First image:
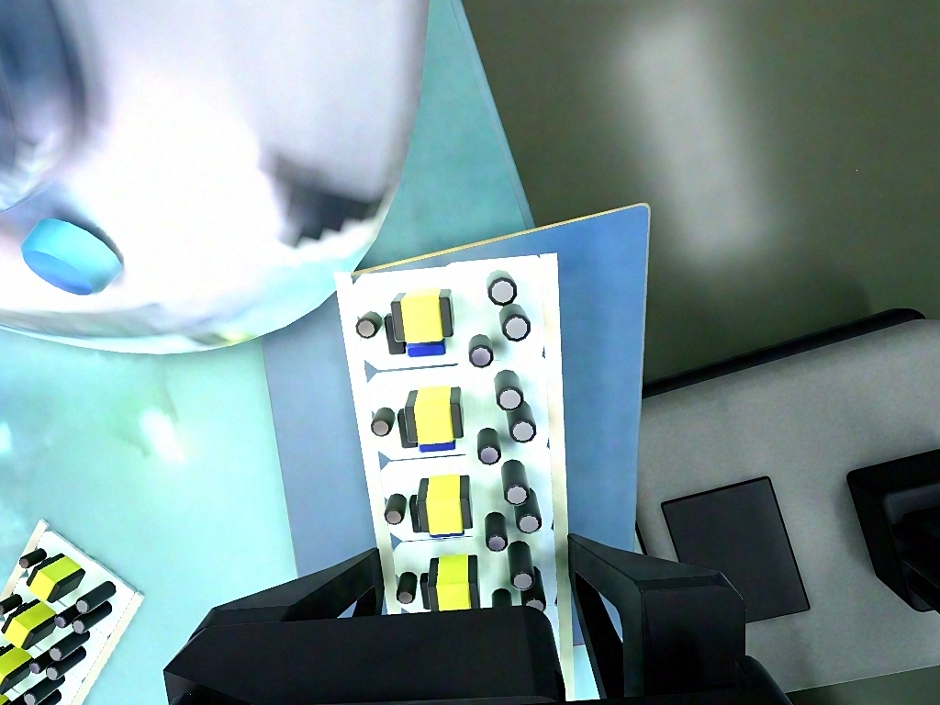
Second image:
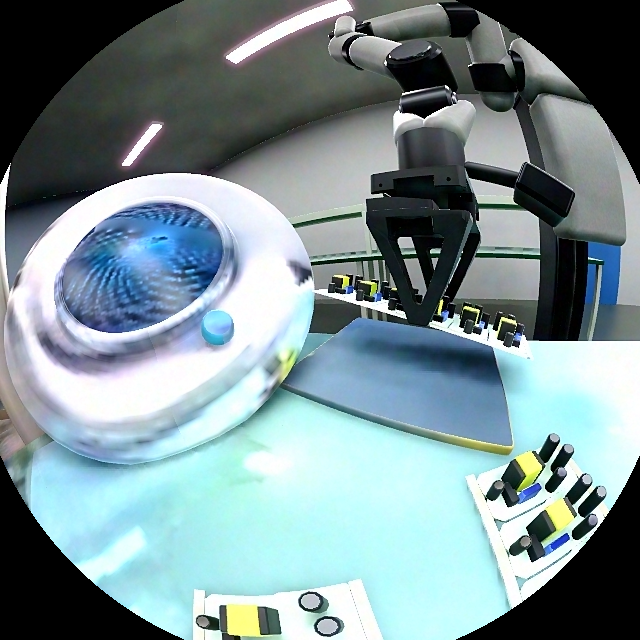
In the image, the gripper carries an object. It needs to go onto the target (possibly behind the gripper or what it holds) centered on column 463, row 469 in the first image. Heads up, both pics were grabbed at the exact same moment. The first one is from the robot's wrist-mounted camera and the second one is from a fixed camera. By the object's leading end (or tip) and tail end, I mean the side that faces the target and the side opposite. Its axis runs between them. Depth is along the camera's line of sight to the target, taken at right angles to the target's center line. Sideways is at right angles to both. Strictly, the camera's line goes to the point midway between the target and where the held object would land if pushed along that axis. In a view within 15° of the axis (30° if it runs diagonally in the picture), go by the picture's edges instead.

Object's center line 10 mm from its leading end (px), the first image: [472, 558]
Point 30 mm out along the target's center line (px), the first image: [448, 498]
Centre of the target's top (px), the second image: [404, 355]
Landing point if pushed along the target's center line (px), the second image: [420, 353]

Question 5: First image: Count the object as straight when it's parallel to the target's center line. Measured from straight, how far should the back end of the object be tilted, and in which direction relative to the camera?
5.7°, toward the camera

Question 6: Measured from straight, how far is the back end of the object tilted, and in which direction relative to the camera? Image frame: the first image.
5.7°, away from the camera
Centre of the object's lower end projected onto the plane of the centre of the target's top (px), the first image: [486, 497]
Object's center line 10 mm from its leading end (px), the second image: [423, 301]
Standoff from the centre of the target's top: 36 mm
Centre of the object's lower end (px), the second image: [421, 313]
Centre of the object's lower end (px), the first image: [472, 538]
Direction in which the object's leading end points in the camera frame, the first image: [0.00, -0.28, 0.96]

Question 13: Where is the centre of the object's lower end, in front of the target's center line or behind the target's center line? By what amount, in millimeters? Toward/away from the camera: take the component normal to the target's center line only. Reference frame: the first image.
7 mm behind

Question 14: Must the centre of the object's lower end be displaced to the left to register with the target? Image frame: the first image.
Yes

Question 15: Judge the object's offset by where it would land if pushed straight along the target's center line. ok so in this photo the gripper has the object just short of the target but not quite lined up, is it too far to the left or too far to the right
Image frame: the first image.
too far to the right

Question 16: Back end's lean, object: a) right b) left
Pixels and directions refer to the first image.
a

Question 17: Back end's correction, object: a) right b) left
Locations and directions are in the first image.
b
